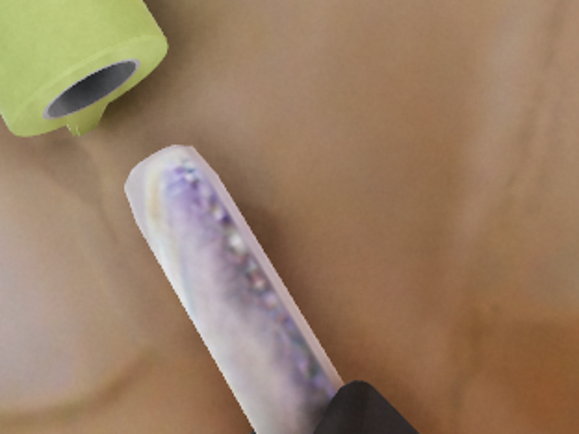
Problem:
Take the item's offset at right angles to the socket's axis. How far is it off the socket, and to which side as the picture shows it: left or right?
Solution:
2 mm to the right
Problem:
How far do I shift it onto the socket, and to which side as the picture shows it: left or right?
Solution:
2 mm to the left
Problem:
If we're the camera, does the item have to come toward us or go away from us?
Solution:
away from us
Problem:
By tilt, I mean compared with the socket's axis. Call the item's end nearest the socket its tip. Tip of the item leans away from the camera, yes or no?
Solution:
Yes
